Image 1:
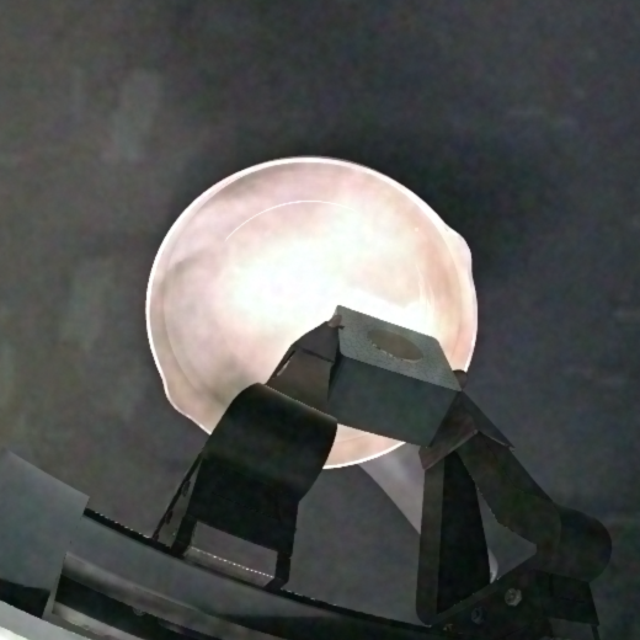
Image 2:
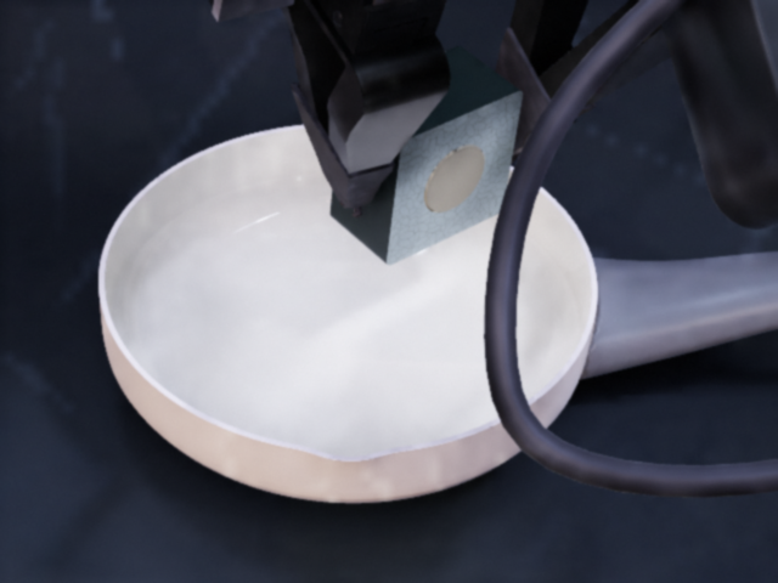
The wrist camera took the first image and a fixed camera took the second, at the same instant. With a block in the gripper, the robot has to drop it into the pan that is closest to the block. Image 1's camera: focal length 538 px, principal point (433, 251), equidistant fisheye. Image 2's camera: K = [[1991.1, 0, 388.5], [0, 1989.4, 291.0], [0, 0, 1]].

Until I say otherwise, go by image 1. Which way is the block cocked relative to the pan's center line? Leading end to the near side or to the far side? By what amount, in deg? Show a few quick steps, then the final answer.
Leading end at (376, 348)
30 mm back along its center line: (386, 393)
If it were straight, that would be at (385, 389)
The difference has a component of 4.3 px to the far side
At about 3.01 px/mm, that's 4.3 / 3.01 = 1.4 mm
Its back end leans asin(1.4 / 30) = 3° that way, so its leading end points to the near side
So: Near side, 3 degrees
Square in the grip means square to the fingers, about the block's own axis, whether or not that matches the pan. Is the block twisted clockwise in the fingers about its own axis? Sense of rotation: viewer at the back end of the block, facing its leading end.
No
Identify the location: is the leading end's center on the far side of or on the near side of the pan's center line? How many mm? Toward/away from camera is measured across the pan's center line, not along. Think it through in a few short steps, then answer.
Image 1: leading end at (376, 348), pan at (307, 327)
Image 2: leading end at (416, 215), pan at (344, 273)
Let g be the gap along the axis, d the offset away from image 1's camera, and s the offset to the right in image 1
s ≈ 22.8 mm
In image 1 it looks 4.9 mm out along the axis: 0.36 g + 0.92 d - 0.16 s = 4.9
In image 2 it looks 14.5 mm out along the axis: 0.76 g - 0.27 d + 0.59 s = 14.5
Solving: g = 4.1 mm, d = 7.7 mm
So: Far side, 7.7 mm
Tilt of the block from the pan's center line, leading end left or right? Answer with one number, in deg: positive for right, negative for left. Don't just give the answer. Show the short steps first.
Leading end at (376, 348)
30 mm back along its center line: (386, 393)
If it were straight, that would be at (385, 389)
The difference has a component of 1.0 px right
At about 3.45 px/mm, that's 1.0 / 3.45 = 0.3 mm
Its back end leans asin(0.3 / 30) = 1° that way, so its leading end points left
So: -1
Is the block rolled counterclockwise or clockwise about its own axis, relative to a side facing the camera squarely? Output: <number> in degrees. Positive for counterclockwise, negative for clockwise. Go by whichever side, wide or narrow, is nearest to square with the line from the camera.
-33
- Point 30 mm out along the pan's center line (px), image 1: (304, 364)
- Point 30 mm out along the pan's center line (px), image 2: (349, 171)
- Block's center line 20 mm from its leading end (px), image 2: (425, 149)
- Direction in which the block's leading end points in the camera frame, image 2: [-0.10, 0.74, 0.66]
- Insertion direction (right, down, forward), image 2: [-0.05, 0.75, 0.66]
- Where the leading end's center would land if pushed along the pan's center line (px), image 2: (415, 229)
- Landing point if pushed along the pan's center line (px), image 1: (375, 343)
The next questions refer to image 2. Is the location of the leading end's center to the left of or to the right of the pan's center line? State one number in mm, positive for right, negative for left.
16.1
